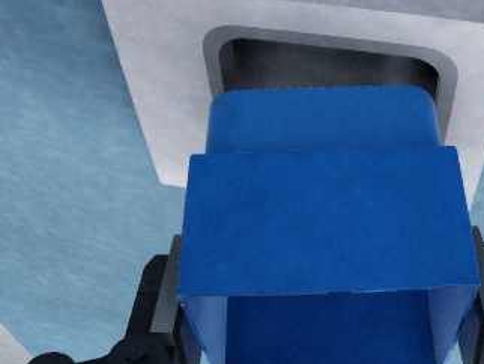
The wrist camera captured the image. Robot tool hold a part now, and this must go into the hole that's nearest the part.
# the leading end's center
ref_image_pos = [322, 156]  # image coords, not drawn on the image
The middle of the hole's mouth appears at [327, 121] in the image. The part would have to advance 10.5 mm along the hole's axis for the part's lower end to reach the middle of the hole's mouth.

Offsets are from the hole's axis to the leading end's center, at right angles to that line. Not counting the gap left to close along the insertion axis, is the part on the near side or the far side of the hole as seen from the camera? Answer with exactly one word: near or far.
far
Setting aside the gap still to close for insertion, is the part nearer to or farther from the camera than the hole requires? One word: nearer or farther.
farther
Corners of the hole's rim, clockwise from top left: [214, 34], [444, 61], [420, 193], [238, 168]
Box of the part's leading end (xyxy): [204, 82, 436, 214]
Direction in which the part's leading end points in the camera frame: [-0.04, -0.76, 0.64]
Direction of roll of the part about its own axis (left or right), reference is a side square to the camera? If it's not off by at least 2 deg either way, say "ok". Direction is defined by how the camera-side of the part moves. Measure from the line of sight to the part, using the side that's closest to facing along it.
ok
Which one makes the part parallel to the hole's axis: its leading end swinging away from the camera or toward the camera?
Toward
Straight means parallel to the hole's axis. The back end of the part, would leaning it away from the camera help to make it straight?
Yes
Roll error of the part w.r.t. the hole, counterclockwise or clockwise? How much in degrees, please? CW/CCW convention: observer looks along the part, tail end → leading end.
Counterclockwise, 0.4 deg
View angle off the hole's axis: 51.3 deg
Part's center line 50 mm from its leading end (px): [329, 319]
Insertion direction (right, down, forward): [0.16, -0.76, 0.63]
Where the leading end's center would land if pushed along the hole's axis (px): [328, 128]
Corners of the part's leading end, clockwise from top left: [204, 89], [436, 82], [415, 207], [232, 214]
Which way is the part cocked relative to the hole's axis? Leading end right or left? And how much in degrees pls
Left, 11.3 deg
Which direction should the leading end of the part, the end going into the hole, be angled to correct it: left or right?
right
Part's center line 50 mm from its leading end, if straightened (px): [288, 317]
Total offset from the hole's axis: 3 mm
